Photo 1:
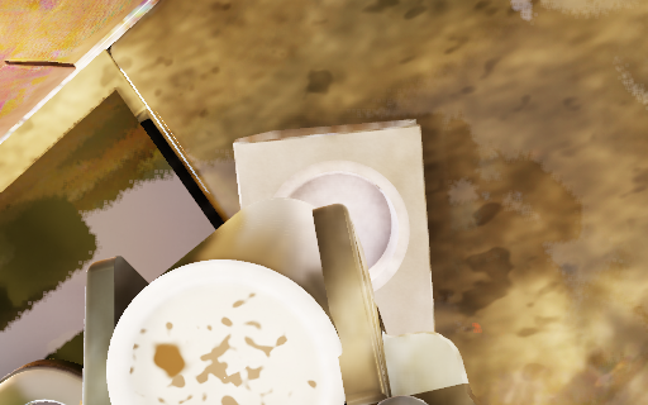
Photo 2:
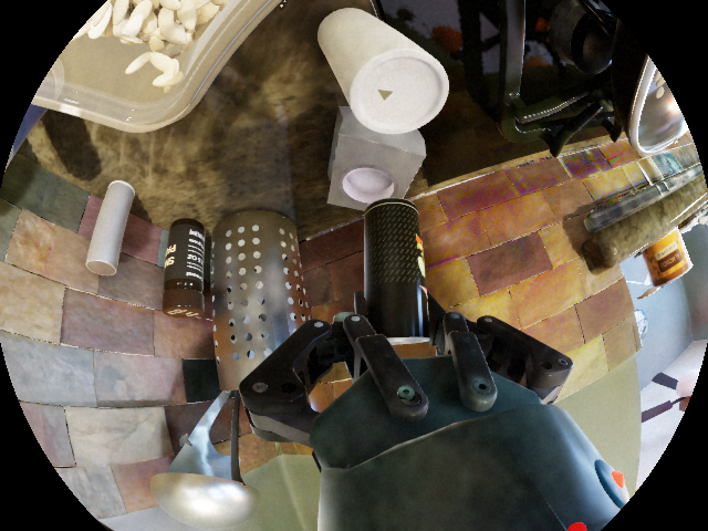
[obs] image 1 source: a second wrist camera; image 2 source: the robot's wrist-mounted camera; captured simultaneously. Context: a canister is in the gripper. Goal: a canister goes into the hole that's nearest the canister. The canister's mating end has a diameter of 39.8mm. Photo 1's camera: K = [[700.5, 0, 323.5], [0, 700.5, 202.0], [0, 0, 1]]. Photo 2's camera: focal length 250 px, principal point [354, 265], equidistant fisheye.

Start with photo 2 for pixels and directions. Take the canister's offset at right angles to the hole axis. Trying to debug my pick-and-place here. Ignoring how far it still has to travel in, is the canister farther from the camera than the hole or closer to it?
Farther
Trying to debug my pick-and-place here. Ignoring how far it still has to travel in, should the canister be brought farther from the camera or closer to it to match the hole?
Closer
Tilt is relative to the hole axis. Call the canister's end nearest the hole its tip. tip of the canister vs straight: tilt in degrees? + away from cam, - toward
-4°
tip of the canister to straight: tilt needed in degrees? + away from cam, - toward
+4°
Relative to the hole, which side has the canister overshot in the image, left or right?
Right
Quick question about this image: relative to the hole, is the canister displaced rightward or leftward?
It's displaced rightward.
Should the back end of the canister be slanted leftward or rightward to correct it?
It should be slanted leftward.
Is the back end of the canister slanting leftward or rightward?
It slants rightward.
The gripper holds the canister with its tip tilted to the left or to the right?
The tip is tilted to the left.
